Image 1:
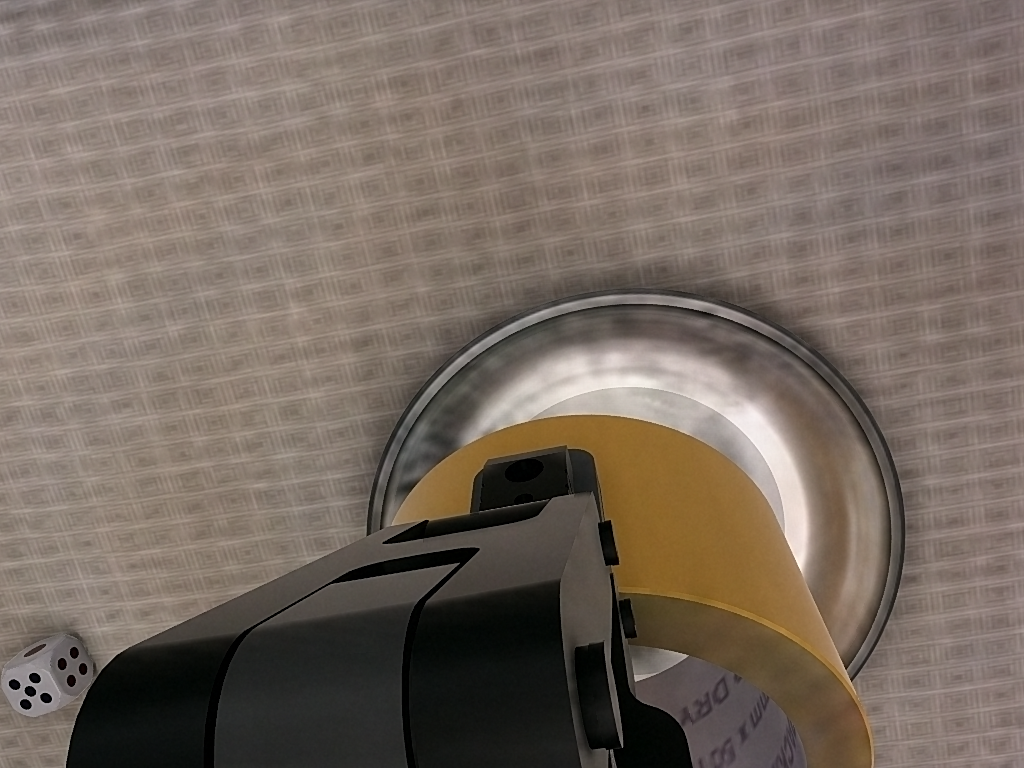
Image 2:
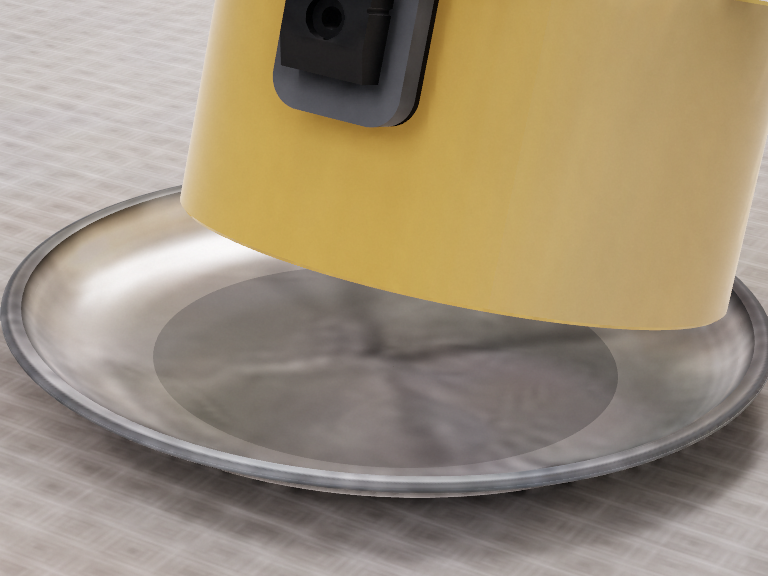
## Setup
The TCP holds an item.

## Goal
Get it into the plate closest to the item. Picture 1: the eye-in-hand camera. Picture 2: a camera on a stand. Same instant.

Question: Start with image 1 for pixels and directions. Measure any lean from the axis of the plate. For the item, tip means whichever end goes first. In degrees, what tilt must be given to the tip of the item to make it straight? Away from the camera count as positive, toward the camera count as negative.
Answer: +15°
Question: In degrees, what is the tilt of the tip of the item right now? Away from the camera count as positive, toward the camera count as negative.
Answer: -15°
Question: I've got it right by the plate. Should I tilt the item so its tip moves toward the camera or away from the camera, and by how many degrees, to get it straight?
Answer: Tip away from the camera, 15°
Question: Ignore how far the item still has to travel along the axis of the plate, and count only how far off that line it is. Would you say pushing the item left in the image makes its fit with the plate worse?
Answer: Yes
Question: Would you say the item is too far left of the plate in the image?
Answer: Yes
